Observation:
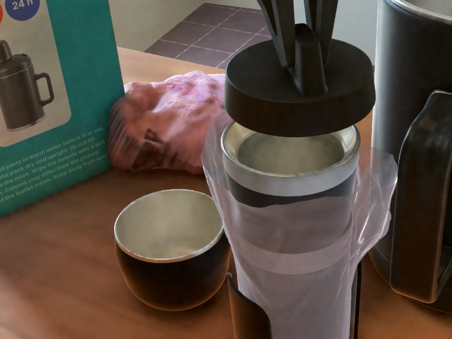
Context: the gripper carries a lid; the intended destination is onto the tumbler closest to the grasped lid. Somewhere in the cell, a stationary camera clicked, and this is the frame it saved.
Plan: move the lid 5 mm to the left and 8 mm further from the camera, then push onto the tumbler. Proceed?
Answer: Not yet. That move goes the wrong way. Move the lid 5 mm to the left and 8 mm nearer to the camera. Then push it straight on.

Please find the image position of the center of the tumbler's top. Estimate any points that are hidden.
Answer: (289, 136)

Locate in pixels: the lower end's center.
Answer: (299, 97)

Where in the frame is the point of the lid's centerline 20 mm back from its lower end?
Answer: (298, 61)

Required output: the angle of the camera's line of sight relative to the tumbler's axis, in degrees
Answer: 57.6°

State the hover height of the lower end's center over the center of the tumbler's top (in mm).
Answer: 17 mm

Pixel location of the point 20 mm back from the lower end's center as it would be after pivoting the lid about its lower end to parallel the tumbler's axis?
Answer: (298, 61)

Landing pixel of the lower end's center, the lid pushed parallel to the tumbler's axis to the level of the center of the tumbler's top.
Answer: (299, 127)
